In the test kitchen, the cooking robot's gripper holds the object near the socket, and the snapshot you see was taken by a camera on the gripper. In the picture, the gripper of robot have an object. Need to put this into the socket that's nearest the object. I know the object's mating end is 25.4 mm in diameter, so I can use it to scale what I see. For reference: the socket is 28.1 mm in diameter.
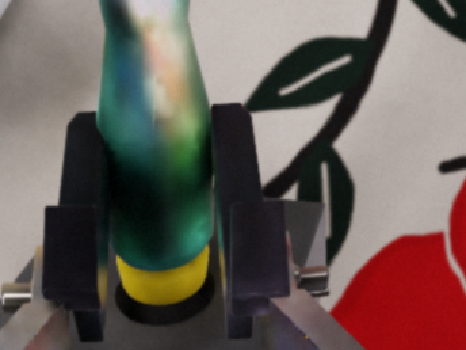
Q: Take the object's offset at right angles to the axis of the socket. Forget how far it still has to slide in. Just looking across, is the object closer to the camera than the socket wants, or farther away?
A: farther away
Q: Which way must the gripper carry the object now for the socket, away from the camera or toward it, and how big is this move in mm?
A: Toward the camera, 1.8 mm.
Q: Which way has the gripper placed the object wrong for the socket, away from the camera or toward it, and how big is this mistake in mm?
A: Away from the camera, 1.8 mm.
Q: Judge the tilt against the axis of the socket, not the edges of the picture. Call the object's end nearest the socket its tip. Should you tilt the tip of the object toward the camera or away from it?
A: away
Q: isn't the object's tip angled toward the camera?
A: yes
